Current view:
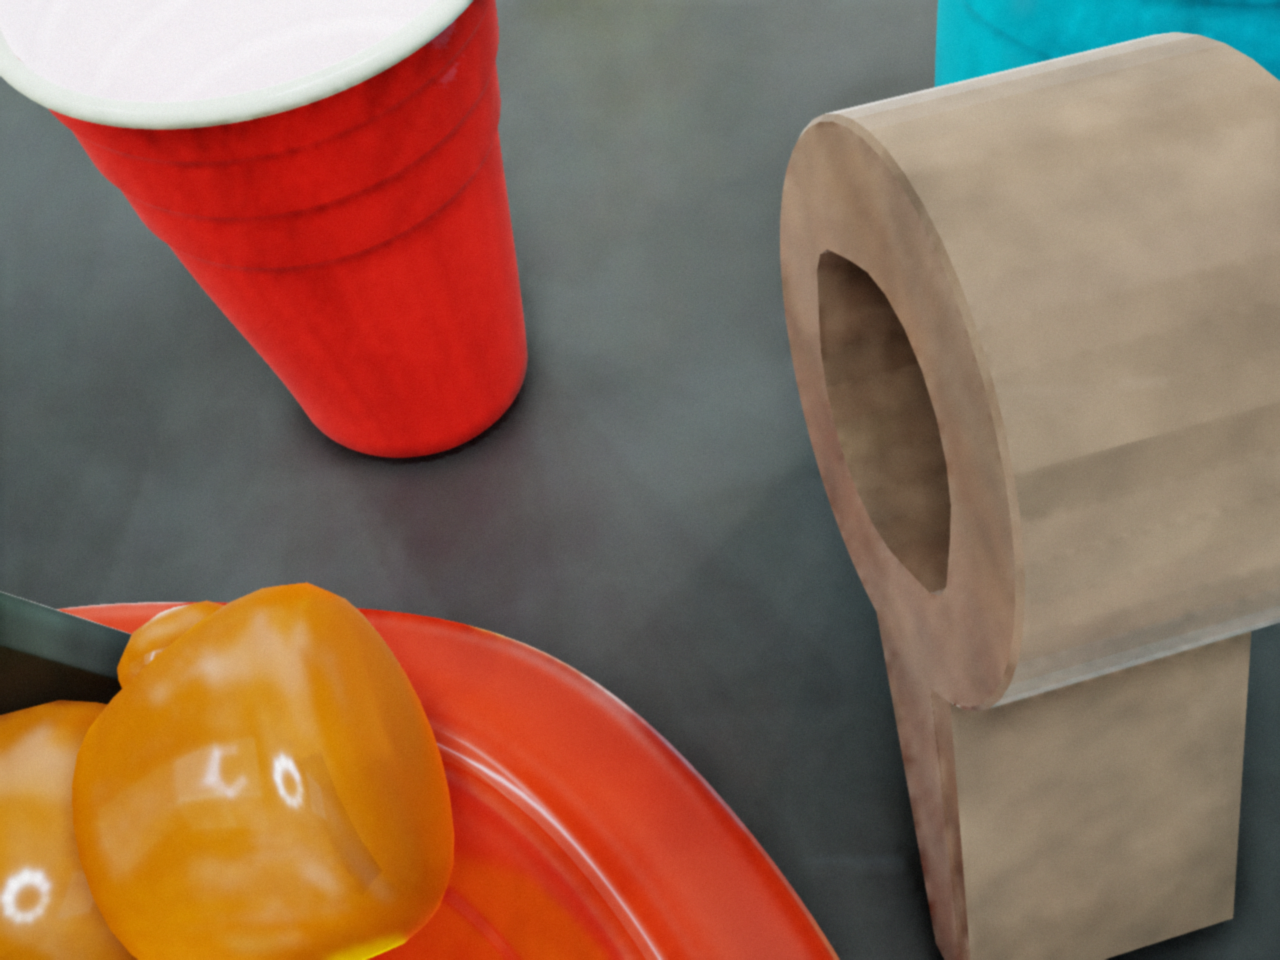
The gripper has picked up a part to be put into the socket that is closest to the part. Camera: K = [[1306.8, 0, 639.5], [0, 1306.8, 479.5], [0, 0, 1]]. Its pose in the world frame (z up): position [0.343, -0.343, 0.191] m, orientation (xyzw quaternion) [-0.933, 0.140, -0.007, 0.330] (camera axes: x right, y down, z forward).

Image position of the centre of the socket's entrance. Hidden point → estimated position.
(877, 419)

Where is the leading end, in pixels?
(399, 731)

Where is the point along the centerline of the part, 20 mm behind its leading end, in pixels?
(208, 814)

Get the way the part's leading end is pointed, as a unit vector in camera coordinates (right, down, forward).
[0.91, -0.40, -0.05]

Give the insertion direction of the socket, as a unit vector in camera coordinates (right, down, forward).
[0.96, -0.26, 0.11]

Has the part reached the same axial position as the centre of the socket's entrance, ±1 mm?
no

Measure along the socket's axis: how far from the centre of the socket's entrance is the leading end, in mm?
58 mm

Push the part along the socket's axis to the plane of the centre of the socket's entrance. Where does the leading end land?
(973, 569)

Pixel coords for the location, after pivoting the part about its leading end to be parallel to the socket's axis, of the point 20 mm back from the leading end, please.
(188, 791)

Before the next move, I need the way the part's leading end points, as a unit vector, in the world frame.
[0.98, 0.03, 0.21]

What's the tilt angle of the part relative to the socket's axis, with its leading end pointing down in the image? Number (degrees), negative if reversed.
-8

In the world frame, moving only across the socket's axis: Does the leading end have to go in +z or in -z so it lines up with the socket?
-z

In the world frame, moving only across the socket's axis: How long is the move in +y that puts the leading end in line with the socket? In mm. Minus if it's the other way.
24

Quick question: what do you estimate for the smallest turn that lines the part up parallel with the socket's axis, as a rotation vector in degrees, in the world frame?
[0, 12, -2]

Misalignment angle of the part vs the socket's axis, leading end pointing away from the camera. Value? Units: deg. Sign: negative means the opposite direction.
-9

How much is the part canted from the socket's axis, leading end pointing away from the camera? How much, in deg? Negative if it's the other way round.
-9

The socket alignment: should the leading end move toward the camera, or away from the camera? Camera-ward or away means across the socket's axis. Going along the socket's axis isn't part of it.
away

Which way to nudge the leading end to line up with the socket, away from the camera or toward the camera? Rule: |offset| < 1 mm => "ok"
away

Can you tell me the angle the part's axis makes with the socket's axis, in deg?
12
